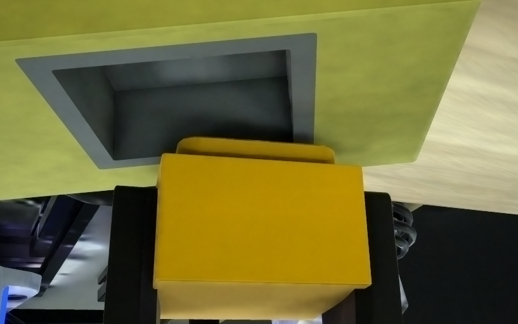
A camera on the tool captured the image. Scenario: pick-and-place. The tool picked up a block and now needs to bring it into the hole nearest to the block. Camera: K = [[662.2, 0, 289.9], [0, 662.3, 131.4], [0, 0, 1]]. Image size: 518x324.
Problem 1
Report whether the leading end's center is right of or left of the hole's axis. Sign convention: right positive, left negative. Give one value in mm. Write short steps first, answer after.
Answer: Leading end at (246, 169), hole at (189, 112)
Gap along the axis ≈ 3.6 mm
Pushed straight in, it lands at (245, 150)
Its miss has a component of 53.3 px right
Scale that way ≈ 5.9 px/mm
Offset = 53.3 / 5.9 = 9.0 mm
So: 9.0
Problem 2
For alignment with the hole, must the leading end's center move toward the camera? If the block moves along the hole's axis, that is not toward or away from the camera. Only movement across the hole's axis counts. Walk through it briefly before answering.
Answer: Leading end at (246, 169), hole at (189, 112)
Gap along the axis ≈ 3.6 mm
Pushed straight in, it lands at (245, 150)
Its miss has a component of 40.8 px away from the camera
Scale that way ≈ 2.47 px/mm
Offset = 40.8 / 2.47 = 16.5 mm
So: yes
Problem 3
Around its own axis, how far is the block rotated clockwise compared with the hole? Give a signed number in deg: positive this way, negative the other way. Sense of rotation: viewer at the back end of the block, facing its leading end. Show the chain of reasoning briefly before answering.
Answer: Across its leading end, its midline runs from (172, 164) to (317, 173)
Matched to the hole, that would run from (173, 172) to (320, 166)
So it's rolled about 15° clockwise
So: 15
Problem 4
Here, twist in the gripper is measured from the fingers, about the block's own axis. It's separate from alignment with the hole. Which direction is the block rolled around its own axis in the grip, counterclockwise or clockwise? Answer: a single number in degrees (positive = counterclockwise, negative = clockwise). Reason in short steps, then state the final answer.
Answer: Across its leading end, its midline runs from (172, 164) to (317, 173)
Square in the fingers, that would run from (172, 166) to (318, 171)
So it's rolled about 4° clockwise
So: -4
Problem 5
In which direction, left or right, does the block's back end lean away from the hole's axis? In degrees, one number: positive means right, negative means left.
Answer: -3
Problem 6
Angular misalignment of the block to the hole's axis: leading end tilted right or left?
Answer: right
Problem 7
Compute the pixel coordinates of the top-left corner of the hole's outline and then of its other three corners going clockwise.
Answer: (50, 70), (290, 49), (293, 144), (113, 160)
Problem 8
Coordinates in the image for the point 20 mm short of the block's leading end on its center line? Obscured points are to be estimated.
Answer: (247, 280)
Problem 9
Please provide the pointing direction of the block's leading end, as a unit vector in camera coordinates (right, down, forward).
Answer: [-0.03, -0.91, 0.42]
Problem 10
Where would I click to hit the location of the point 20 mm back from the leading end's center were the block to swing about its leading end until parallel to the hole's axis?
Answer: (254, 280)
